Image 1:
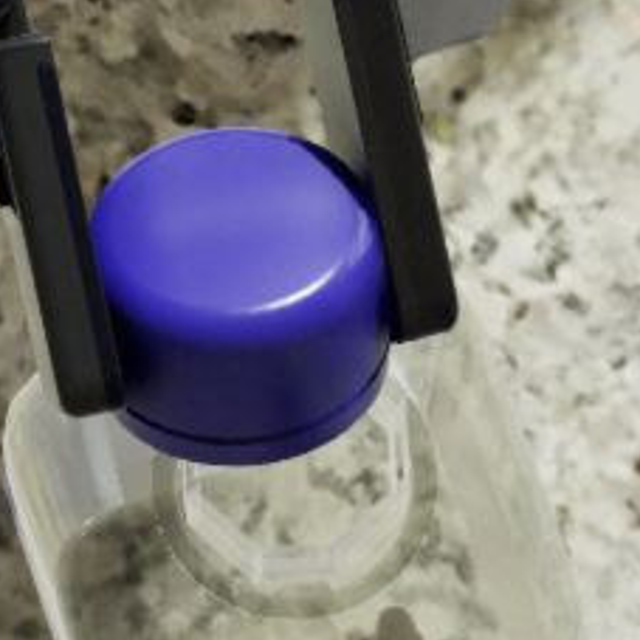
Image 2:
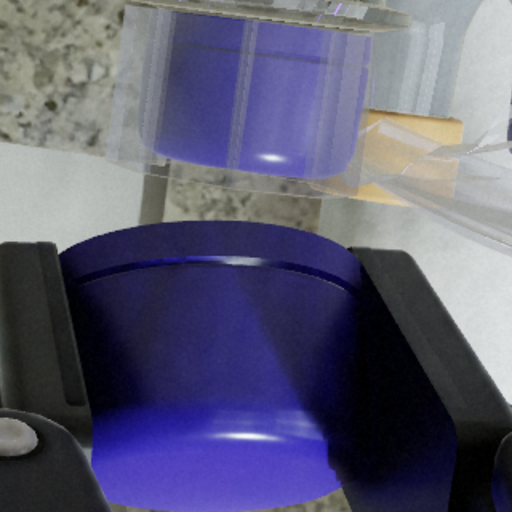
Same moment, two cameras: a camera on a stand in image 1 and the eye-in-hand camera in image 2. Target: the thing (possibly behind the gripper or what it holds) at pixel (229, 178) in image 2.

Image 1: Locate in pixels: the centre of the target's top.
(294,445)
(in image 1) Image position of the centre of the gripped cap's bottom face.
(242,354)
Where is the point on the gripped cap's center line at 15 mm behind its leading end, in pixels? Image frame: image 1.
(233,253)
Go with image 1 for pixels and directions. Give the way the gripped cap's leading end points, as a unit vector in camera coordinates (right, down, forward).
[0.05, 0.66, 0.75]
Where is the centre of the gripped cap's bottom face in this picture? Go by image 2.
(200,278)
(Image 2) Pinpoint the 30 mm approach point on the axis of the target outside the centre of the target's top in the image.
(190,465)
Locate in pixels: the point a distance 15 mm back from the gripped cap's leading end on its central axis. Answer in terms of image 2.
(206,430)
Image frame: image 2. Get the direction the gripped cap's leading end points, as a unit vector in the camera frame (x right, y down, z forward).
[0.02, -0.89, 0.45]
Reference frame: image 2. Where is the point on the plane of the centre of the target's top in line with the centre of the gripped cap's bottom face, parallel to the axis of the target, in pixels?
(213,183)
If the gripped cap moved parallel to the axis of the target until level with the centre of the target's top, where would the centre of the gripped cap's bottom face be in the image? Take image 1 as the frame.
(243,373)
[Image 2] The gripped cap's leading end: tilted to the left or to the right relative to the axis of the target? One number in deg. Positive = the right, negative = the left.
-9.7
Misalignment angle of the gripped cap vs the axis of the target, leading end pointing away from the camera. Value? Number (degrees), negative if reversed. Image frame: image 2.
28.1
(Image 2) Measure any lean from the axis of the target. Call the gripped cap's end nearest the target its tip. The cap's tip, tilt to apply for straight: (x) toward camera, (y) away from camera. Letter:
x
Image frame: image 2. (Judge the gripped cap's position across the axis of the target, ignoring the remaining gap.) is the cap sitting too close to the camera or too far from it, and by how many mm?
too close to the camera, 9 mm
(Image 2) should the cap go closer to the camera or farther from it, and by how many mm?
farther from the camera, 9 mm
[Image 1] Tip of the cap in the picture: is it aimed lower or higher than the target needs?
lower
